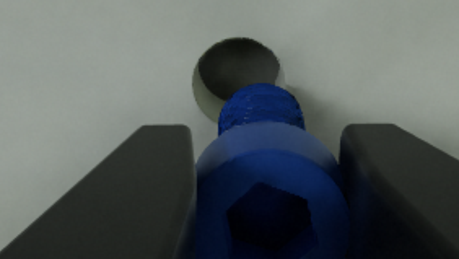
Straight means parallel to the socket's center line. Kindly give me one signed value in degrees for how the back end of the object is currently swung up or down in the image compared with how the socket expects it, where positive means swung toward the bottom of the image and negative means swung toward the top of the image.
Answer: +6°

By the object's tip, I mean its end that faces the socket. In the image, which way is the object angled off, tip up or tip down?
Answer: Tip up

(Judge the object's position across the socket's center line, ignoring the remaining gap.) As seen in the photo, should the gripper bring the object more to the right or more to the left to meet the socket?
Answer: It should bring it more to the left.

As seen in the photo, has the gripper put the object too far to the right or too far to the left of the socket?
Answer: It has put it too far to the right.

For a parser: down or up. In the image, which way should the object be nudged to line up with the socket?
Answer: up

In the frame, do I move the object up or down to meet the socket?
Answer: up

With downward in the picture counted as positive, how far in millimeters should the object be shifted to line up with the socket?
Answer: -3.3 mm
